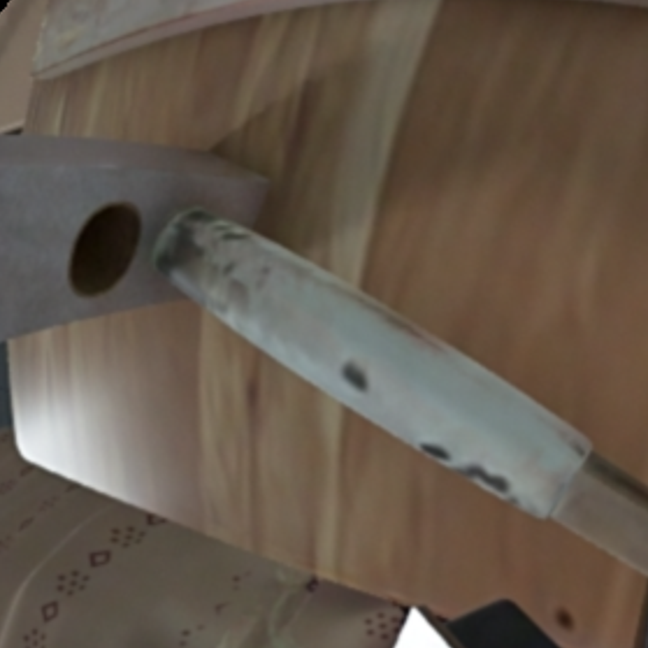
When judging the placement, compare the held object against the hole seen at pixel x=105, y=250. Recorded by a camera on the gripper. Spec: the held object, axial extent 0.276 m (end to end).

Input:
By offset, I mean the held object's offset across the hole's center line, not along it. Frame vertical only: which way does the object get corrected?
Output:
Toward the bottom

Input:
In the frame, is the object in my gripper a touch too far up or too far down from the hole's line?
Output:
up

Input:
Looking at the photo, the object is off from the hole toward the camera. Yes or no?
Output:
No

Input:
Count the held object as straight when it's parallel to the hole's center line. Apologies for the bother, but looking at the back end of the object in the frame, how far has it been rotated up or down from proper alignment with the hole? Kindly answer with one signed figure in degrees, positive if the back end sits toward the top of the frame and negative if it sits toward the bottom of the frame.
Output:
-2°
